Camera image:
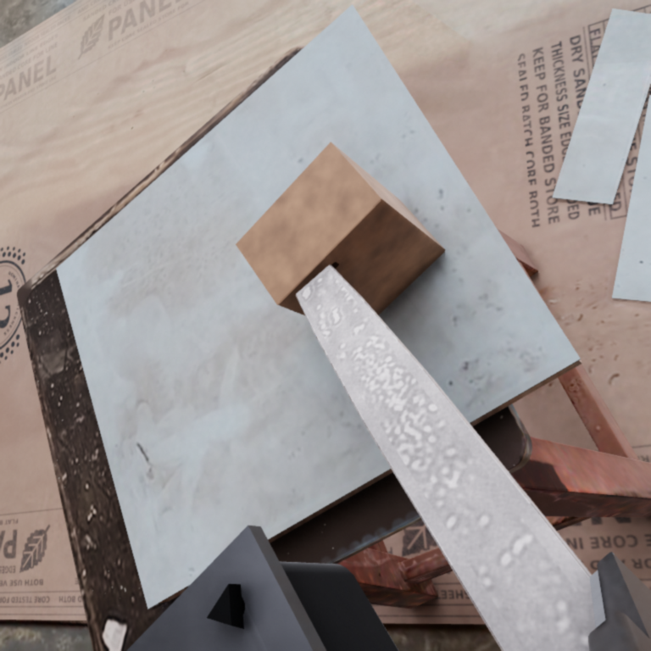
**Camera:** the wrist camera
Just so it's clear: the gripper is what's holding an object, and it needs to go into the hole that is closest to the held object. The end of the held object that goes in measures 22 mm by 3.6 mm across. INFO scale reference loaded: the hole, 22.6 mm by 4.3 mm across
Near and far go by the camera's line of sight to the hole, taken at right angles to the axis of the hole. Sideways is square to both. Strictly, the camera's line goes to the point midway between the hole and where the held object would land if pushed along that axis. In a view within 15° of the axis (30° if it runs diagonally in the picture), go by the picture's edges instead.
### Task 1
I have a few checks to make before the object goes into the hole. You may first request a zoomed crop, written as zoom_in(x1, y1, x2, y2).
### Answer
zoom_in(230, 180, 460, 410)
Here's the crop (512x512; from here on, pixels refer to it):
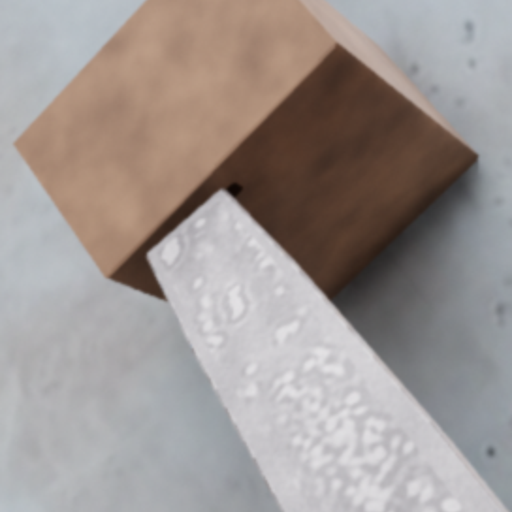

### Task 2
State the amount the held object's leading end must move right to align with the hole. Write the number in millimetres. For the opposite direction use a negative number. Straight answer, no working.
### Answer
1.6

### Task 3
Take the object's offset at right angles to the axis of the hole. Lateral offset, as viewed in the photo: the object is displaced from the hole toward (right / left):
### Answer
Left

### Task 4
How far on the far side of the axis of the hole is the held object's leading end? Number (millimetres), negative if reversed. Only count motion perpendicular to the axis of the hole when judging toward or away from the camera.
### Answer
-7.2

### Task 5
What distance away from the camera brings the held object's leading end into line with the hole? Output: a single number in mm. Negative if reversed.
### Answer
7.2

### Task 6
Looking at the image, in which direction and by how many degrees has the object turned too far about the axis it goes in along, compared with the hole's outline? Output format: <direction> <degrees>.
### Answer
clockwise 9

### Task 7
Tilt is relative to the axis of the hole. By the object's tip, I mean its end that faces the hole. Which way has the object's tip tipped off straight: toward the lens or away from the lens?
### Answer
Away from the lens, by 21°.

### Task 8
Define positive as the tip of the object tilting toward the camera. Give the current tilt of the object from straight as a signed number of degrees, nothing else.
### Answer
-21

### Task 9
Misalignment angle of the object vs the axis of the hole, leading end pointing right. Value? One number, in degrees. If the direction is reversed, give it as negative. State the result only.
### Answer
1
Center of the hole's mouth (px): (198, 225)
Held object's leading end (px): (188, 226)
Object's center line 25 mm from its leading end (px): (237, 295)
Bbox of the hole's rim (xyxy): [152, 181, 244, 268]
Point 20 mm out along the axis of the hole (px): (252, 298)
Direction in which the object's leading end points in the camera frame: [-0.36, -0.54, 0.76]
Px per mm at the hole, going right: 5.2
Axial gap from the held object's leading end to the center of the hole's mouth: 3.3 mm
